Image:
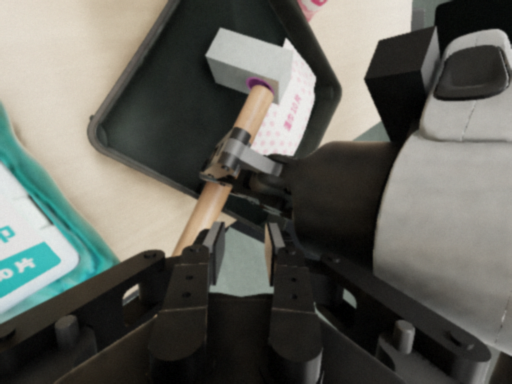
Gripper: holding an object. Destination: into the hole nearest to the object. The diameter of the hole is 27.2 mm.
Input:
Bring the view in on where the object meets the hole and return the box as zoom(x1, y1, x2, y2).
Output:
zoom(220, 60, 320, 160)
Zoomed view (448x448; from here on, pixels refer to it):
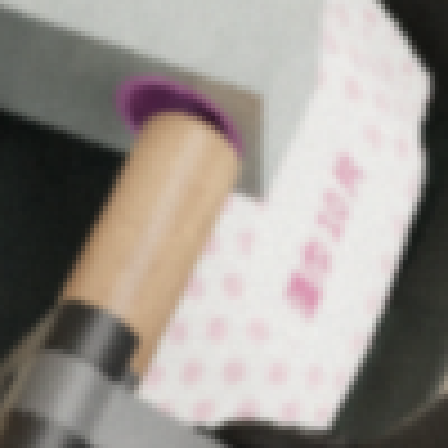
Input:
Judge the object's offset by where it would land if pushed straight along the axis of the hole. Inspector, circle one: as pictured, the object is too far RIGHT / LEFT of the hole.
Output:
Right
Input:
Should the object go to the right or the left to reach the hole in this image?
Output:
The left
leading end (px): (194, 145)
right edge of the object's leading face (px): (239, 170)
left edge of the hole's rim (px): (127, 97)
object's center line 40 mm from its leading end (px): (125, 289)
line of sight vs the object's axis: 59.6°
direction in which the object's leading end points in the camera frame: [0.40, -0.90, 0.17]
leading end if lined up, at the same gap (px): (174, 134)
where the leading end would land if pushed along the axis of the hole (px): (198, 136)
